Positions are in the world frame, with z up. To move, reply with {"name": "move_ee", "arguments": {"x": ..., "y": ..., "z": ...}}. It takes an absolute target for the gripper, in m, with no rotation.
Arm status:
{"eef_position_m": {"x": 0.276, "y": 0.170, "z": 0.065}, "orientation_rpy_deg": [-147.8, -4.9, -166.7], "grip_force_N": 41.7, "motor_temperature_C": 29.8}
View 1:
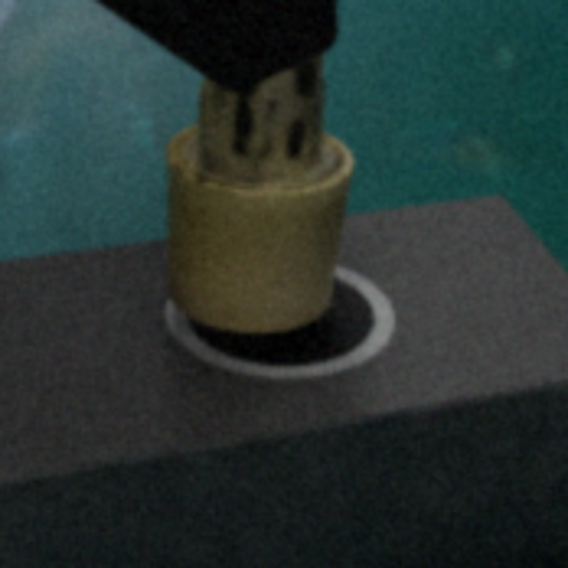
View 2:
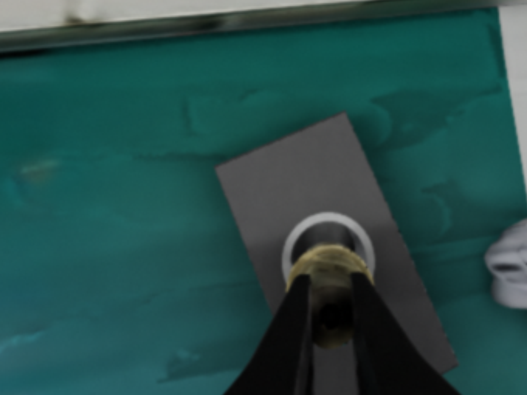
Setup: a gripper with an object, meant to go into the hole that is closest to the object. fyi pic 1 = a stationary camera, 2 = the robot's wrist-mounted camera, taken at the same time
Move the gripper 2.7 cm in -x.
{"name": "move_ee", "arguments": {"x": 0.249, "y": 0.170, "z": 0.065}}
